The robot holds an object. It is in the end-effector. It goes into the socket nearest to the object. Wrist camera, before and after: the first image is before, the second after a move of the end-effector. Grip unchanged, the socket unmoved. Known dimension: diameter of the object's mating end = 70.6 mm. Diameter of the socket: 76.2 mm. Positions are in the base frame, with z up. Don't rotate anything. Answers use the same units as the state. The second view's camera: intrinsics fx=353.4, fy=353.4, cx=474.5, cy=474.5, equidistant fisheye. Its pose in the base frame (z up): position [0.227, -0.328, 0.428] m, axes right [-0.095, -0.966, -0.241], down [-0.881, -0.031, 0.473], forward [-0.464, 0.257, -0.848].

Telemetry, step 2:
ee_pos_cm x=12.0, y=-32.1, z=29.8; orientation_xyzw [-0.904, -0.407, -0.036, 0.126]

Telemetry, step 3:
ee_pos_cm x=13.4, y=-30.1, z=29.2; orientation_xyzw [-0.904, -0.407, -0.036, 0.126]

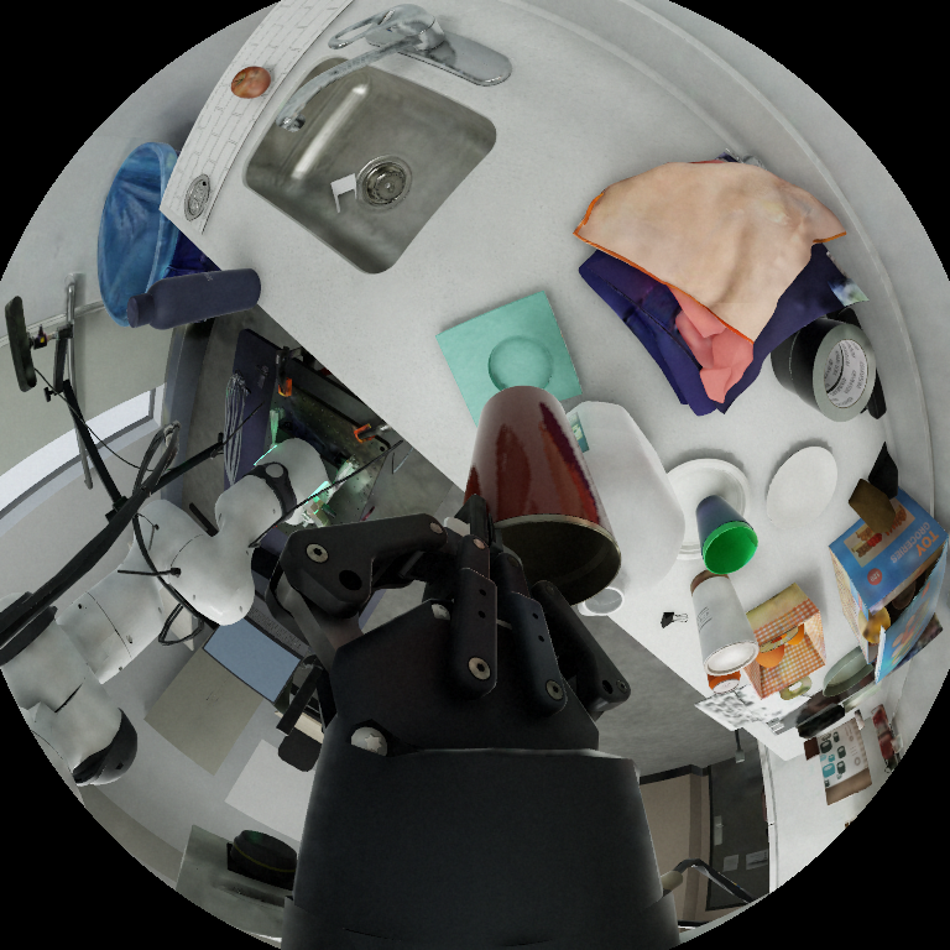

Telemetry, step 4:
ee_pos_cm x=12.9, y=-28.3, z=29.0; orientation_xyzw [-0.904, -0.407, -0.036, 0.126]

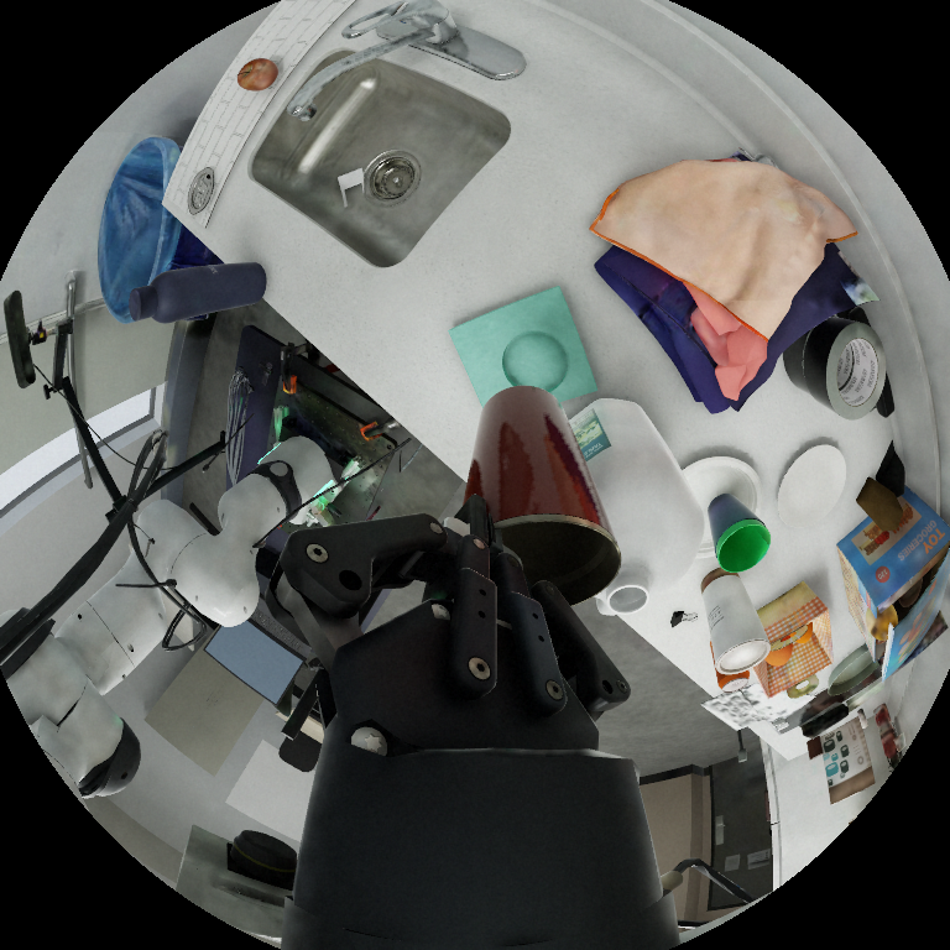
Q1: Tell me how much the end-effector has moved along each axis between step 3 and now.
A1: x=-0.5, y=1.8, z=-0.2
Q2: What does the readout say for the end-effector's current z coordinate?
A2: 29.0 cm
